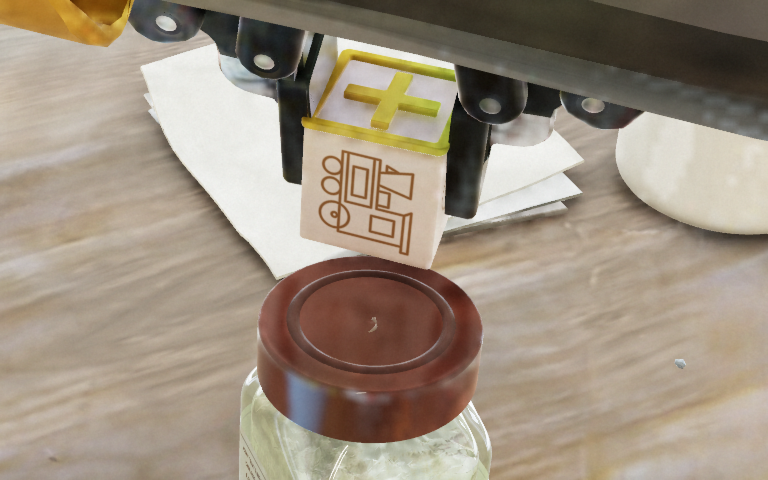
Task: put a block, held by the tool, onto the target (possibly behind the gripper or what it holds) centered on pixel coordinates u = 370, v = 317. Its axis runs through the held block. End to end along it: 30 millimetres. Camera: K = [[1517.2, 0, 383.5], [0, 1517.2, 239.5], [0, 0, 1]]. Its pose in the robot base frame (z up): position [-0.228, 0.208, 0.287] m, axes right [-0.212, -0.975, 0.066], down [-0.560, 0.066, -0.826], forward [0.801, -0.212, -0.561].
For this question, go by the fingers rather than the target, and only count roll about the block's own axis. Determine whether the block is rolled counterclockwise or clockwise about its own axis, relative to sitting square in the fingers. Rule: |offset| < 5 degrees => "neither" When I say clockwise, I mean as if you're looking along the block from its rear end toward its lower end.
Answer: neither

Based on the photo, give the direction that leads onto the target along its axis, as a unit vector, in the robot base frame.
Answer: [0.00, 0.00, -1.00]

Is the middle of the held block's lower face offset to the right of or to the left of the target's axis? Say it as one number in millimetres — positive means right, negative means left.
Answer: 0.4

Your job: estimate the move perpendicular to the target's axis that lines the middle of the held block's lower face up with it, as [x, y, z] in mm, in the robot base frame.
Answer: [-29.2, 8.0, 0.0]

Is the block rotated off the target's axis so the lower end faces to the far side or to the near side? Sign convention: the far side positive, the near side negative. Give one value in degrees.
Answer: 5

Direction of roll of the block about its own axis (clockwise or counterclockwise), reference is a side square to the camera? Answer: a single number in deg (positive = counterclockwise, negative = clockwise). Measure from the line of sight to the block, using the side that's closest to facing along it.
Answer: -10

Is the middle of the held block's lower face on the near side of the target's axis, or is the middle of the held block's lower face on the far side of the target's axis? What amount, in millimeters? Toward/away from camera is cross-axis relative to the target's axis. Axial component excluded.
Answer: Far side, 30.3 mm

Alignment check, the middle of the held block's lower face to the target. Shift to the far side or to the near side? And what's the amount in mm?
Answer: Near side, 30.3 mm

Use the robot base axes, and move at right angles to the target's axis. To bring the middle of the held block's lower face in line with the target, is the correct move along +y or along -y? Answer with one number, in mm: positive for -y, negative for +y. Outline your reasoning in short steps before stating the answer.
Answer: Move right ≈ -0.4 mm, along [-0.25, -0.97, 0.00]
Move to the far side ≈ -30.3 mm, along [0.97, -0.25, 0.00]
y: -0.4 × -0.97 + -30.3 × -0.25 = 8.0 mm
Final answer: -8.0

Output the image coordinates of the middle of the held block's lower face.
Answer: [380, 213]

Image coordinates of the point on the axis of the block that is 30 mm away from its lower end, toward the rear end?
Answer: [393, 96]

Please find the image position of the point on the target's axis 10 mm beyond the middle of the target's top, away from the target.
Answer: [373, 275]

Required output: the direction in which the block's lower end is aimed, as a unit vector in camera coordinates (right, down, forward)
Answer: [-0.09, 0.77, 0.64]

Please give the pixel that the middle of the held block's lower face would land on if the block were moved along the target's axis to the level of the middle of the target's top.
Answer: [379, 232]

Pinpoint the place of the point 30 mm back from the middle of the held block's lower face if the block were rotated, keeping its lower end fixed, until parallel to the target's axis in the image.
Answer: [390, 89]
